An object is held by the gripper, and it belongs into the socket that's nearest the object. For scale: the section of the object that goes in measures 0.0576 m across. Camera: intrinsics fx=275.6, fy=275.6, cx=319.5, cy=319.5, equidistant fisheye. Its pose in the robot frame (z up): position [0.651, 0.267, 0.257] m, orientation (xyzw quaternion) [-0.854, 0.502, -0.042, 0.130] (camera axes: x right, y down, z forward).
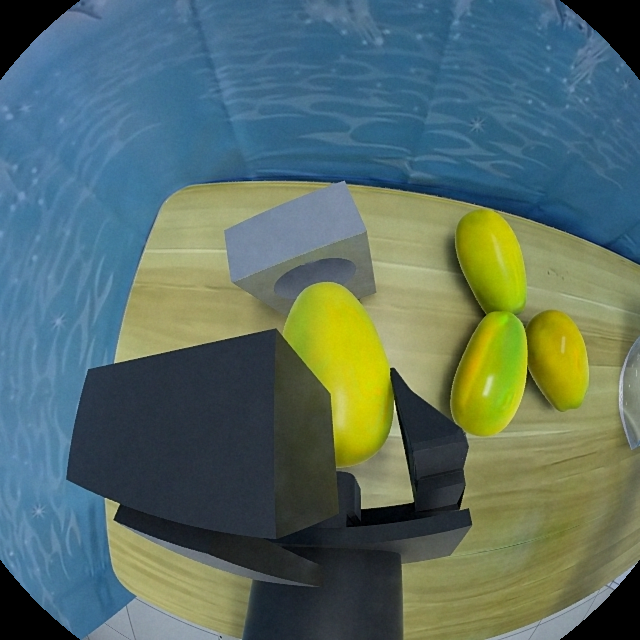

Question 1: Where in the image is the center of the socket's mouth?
(315, 280)
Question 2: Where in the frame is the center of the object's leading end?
(323, 292)
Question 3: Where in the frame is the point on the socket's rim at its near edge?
(309, 261)
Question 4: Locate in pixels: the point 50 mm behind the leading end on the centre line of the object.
(331, 361)
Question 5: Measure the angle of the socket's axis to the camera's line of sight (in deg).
66 degrees
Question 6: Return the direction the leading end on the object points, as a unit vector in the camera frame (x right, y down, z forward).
[-0.10, -0.88, 0.46]
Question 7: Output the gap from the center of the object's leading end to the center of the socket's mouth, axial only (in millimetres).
10.0 mm
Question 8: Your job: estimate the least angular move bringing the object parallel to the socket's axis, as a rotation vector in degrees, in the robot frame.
[8, -8, 9]
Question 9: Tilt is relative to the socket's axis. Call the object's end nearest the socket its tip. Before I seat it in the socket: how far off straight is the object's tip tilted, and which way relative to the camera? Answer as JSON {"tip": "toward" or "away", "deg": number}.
{"tip": "away", "deg": 12}
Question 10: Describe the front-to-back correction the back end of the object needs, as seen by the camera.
Leaning away from the camera
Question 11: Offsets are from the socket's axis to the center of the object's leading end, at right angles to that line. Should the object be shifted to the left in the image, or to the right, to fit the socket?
It should be shifted to the left.
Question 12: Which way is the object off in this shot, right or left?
It's off to the right.
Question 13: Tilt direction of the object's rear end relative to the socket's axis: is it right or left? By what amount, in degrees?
Left, 8 degrees
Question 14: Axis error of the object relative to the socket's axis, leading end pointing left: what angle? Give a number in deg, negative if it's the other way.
-8
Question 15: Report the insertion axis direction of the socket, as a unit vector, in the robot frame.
[0.71, 0.71, 0.00]
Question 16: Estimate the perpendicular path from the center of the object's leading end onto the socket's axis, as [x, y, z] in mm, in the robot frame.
[-2.0, 2.0, 0.0]
